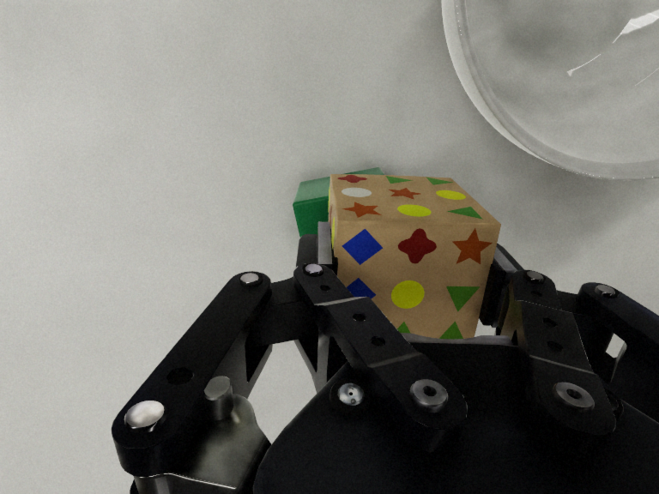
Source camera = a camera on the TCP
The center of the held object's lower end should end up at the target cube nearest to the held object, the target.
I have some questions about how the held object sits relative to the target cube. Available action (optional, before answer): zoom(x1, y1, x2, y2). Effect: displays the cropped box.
zoom(200, 70, 490, 360)
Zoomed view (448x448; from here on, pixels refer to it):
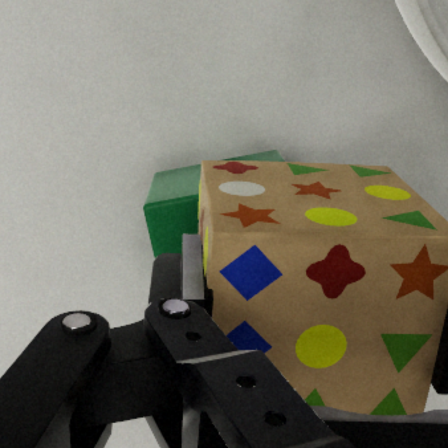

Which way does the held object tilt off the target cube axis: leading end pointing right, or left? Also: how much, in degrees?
0 degrees

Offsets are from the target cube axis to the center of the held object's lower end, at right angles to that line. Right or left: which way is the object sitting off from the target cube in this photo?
right

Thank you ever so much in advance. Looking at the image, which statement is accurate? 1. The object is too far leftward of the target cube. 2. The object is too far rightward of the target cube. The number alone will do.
2

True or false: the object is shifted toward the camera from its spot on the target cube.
True

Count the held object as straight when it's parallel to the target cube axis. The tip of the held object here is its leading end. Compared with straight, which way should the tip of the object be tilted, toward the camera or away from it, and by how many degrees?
Away from the camera, 5°

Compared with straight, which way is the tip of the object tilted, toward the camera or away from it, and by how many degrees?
Toward the camera, 5°

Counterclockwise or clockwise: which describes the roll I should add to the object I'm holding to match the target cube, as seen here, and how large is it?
Counterclockwise, 13°.

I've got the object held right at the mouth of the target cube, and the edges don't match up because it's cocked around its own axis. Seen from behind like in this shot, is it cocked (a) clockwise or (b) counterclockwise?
a

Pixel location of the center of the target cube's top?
(232,264)

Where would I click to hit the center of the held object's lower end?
(286,246)

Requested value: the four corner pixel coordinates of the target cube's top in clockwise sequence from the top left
(141,205), (297,175), (317,318), (173,343)

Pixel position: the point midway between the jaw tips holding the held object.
(296,270)

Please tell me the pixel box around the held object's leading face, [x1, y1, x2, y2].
[194, 157, 388, 324]

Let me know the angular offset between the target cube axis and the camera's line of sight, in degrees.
20 degrees

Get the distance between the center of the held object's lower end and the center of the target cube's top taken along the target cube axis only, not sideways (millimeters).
9.9 mm

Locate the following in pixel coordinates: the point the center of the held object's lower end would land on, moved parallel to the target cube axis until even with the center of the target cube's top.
(282,236)

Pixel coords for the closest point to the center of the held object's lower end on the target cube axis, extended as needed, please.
(234,275)
